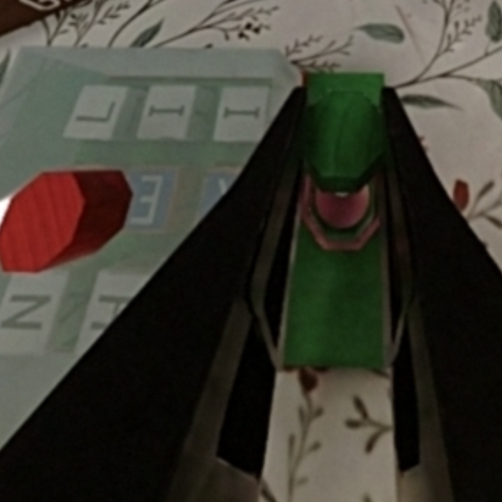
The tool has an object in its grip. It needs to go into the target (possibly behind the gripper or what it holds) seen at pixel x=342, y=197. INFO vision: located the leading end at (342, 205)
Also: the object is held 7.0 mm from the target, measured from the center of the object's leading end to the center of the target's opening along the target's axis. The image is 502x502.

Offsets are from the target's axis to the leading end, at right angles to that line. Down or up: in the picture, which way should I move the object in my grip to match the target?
up
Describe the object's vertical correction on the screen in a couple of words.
Move it up
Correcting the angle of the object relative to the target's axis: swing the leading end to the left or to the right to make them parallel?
Right
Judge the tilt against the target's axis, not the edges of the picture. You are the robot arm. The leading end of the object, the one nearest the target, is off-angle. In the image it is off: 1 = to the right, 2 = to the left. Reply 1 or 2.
2
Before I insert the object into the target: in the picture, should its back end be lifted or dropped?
Dropped
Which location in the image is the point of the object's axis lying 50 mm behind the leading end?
(342, 151)
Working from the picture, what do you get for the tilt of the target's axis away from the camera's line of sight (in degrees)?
6.6°
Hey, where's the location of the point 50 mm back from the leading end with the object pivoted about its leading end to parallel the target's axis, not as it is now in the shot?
(326, 231)
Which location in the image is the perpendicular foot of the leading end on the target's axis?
(341, 199)
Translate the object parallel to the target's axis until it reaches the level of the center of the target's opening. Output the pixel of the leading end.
(343, 203)
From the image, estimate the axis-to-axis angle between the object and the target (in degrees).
20.7°
